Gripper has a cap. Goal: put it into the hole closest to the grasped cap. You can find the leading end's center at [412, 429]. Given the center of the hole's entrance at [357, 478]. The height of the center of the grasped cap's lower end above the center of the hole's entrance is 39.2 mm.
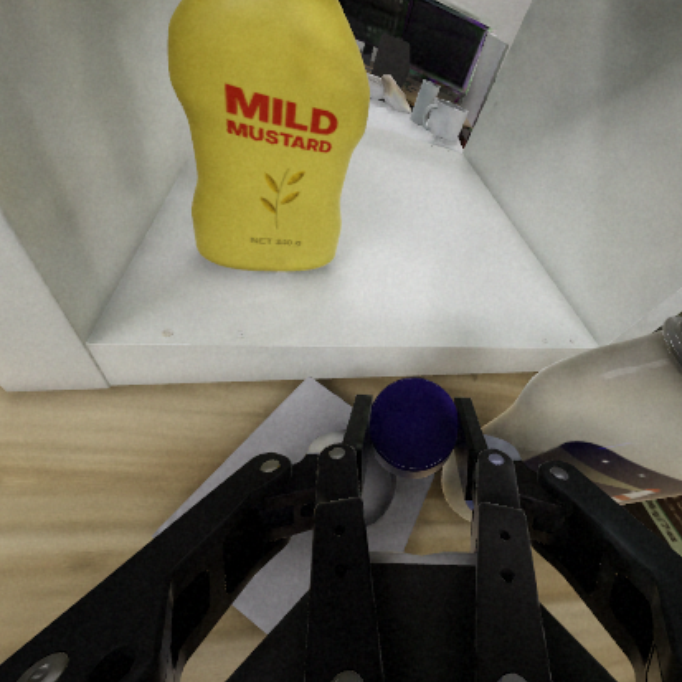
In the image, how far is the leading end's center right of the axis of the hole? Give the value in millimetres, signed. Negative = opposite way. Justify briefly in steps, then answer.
Leading end at [412, 429], hole at [357, 478]
Gap along the axis ≈ 39.2 mm
Pushed straight in, it lands at [388, 457]
Its miss has a component of 28.7 px right
Scale that way ≈ 1.86 px/mm
Offset = 28.7 / 1.86 = 15.4 mm
=> 15.4
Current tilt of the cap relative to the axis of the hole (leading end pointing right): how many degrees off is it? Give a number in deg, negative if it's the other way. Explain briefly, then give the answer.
Leading end at [412, 429]
10 mm back along its center line: [413, 422]
If it were straight, that would be at [420, 420]
The difference has a component of 6.0 px left
At about 2.15 px/mm, that's 6.0 / 2.15 = 2.8 mm
Its back end leans asin(2.8 / 10) = 16° that way, so its leading end points right
=> 16
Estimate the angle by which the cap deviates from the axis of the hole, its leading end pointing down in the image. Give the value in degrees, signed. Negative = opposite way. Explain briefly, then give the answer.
Leading end at [412, 429]
10 mm back along its center line: [413, 422]
If it were straight, that would be at [420, 420]
The difference has a component of 2.2 px down in the image
At about 2.24 px/mm, that's 2.2 / 2.24 = 1.0 mm
Its back end leans asin(1.0 / 10) = 6° that way, so its leading end points up in the image
=> -6
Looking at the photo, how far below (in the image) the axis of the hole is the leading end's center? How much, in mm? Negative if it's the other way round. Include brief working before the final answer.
Leading end at [412, 429], hole at [357, 478]
Gap along the axis ≈ 39.2 mm
Pushed straight in, it lands at [388, 457]
Its miss has a component of 24.4 px up in the image
Scale that way ≈ 2.09 px/mm
Offset = 24.4 / 2.09 = 11.7 mm
=> -11.7
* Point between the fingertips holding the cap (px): [412, 412]
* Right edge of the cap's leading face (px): [455, 432]
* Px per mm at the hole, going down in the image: 2.2
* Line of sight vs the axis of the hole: 18°
